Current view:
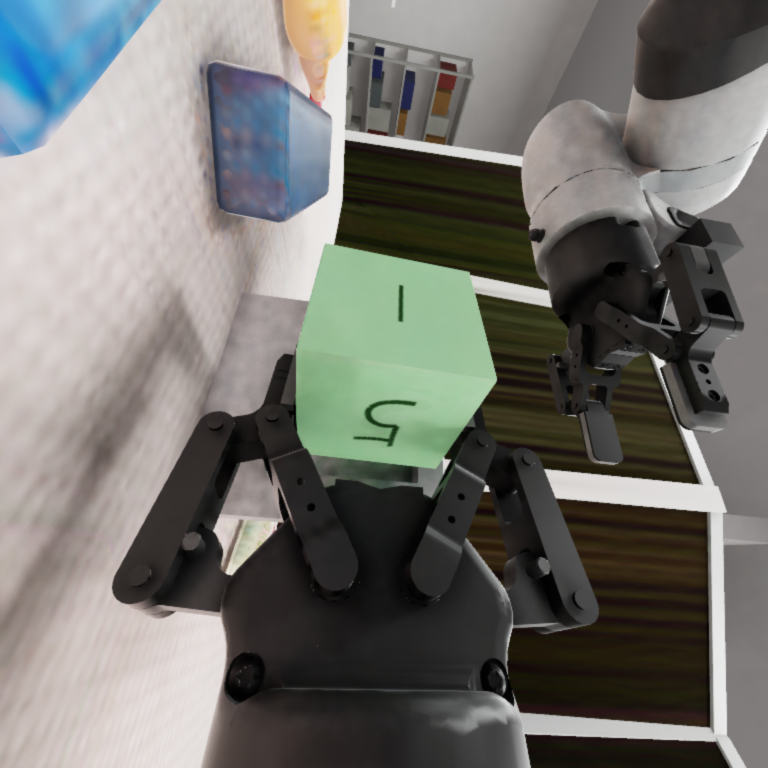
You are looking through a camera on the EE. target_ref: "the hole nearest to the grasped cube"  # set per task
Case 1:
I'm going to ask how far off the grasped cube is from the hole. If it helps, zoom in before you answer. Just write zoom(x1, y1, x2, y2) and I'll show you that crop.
zoom(190, 220, 530, 560)
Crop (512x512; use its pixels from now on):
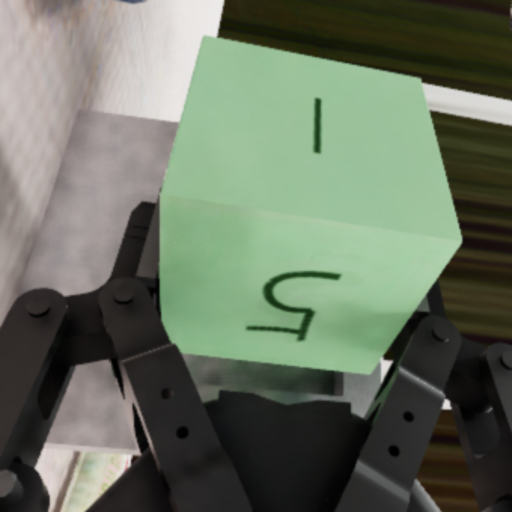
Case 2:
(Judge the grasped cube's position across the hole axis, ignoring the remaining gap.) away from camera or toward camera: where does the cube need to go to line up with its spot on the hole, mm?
toward camera, 3.4 mm
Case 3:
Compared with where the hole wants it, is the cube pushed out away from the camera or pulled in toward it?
Pushed out
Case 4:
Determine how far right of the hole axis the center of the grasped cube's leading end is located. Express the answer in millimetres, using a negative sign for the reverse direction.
5.4
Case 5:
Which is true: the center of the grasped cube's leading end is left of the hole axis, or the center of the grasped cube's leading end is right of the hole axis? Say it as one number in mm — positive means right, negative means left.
5.4
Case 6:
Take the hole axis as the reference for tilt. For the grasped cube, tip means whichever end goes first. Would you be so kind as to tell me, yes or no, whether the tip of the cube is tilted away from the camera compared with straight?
No
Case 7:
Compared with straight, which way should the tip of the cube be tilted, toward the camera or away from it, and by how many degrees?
Away from the camera, 14°
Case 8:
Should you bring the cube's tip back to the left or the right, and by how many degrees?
The right, 2°
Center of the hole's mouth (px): [253, 294]
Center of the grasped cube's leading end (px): [272, 277]
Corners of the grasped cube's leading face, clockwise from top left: [190, 196], [357, 223], [370, 375], [158, 351]
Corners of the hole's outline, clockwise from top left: [175, 203], [345, 224], [343, 396], [141, 378]
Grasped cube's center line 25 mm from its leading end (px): [285, 233]
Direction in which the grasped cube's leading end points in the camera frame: [-0.20, 0.63, 0.75]
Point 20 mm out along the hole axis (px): [257, 272]
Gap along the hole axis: 10.7 mm
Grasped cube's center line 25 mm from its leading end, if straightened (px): [280, 247]
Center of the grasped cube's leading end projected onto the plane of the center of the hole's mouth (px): [269, 288]
